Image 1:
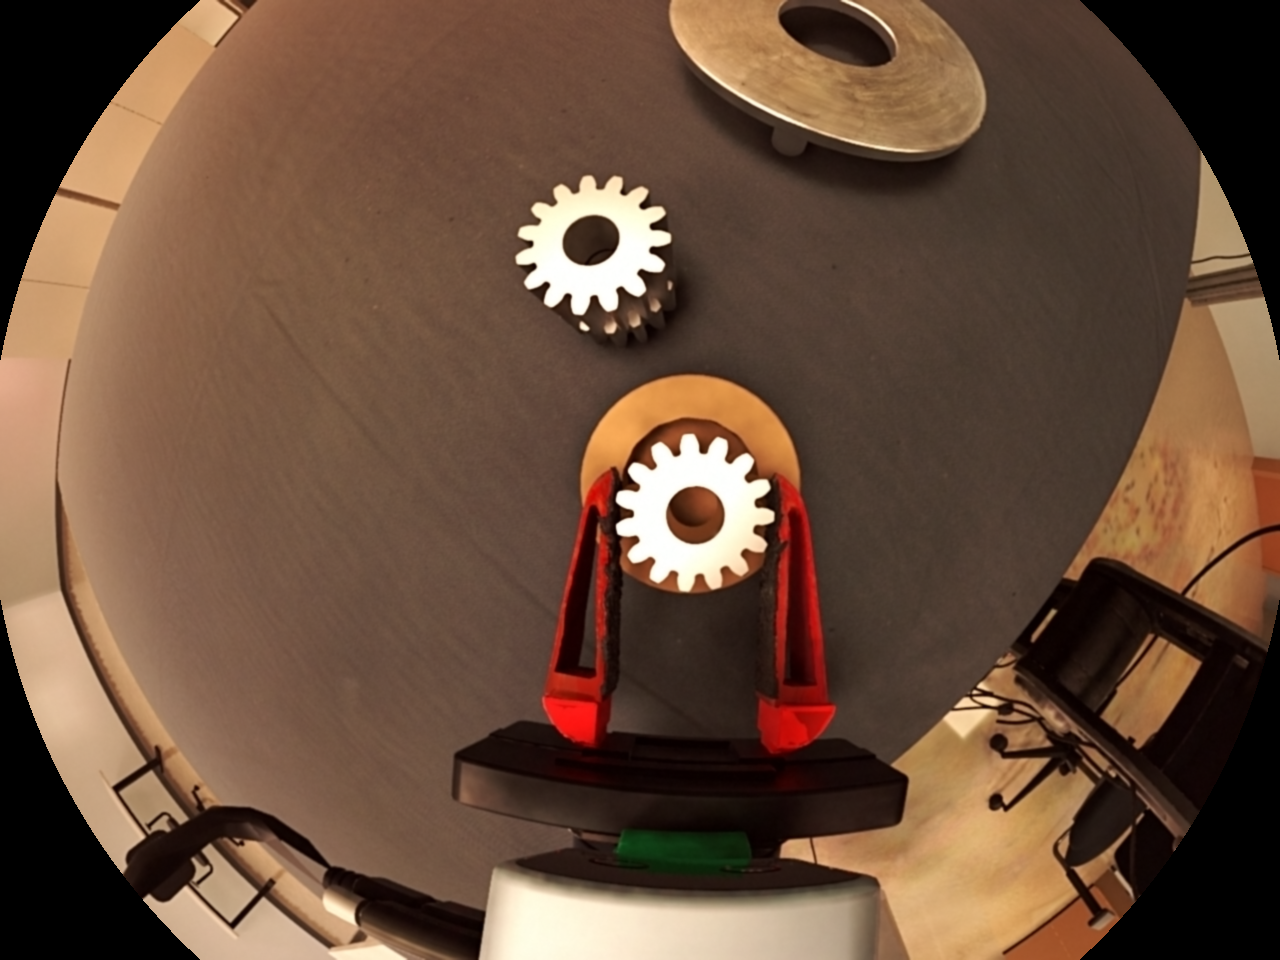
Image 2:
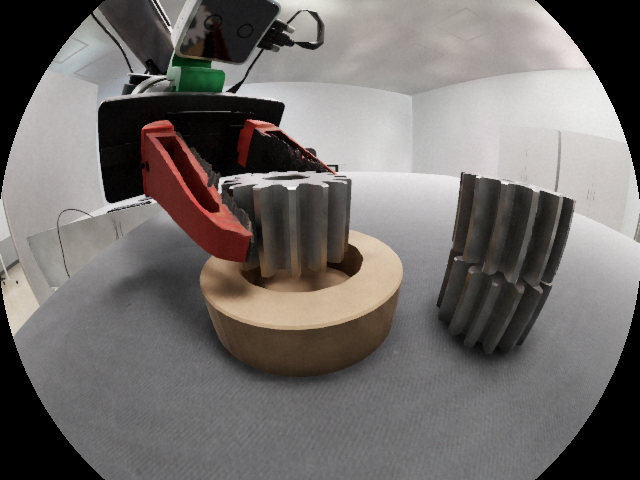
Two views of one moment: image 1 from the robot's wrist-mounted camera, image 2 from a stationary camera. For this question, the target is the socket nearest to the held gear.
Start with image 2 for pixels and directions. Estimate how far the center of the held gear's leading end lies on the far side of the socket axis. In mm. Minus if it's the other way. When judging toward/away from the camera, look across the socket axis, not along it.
2.5
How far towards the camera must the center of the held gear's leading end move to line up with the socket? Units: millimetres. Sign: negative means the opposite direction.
2.5
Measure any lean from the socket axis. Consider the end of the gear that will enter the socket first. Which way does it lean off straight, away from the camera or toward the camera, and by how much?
Away from the camera, 2°
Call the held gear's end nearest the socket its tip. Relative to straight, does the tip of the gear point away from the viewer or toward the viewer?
away
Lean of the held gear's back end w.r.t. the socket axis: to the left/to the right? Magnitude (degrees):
1° right
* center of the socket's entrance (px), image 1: (690, 487)
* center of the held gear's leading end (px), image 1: (693, 503)
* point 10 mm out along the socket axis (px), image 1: (691, 491)
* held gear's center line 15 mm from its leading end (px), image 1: (694, 509)
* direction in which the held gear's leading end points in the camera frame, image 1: [0.10, -0.08, 0.99]
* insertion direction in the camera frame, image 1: [0.10, -0.11, 0.99]
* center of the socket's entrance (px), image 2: (300, 256)
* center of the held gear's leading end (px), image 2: (288, 247)
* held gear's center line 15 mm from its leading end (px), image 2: (287, 207)
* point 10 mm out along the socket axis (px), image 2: (298, 230)
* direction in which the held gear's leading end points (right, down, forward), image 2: [-0.01, 0.92, 0.39]
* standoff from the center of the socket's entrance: 2.8 mm
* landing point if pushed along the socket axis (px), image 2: (289, 254)
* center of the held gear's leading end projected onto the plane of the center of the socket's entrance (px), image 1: (693, 501)
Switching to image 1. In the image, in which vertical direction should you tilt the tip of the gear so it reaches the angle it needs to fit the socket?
Up
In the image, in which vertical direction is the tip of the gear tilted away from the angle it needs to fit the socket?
Down
